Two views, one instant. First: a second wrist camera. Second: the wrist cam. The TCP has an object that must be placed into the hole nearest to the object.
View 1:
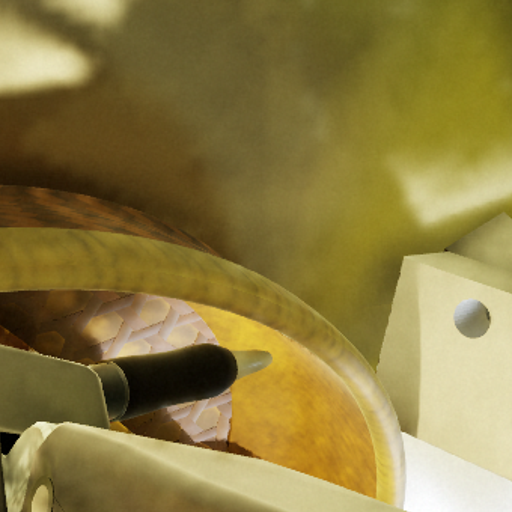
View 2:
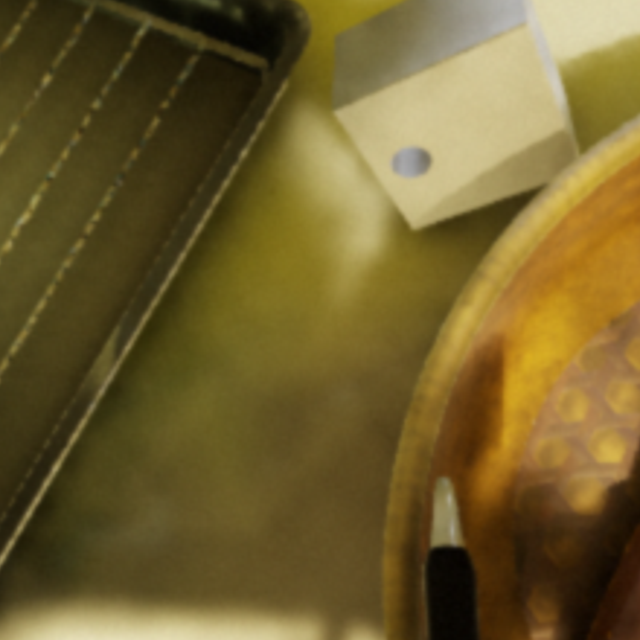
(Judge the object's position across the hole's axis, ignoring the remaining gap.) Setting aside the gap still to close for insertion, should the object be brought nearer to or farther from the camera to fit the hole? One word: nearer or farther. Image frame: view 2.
nearer
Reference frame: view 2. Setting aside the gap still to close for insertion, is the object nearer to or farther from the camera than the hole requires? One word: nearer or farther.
farther
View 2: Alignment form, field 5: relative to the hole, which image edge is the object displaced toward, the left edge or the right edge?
Right edge
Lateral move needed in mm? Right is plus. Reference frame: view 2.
-3 mm
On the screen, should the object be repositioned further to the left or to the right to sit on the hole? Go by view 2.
It should be repositioned further to the left.
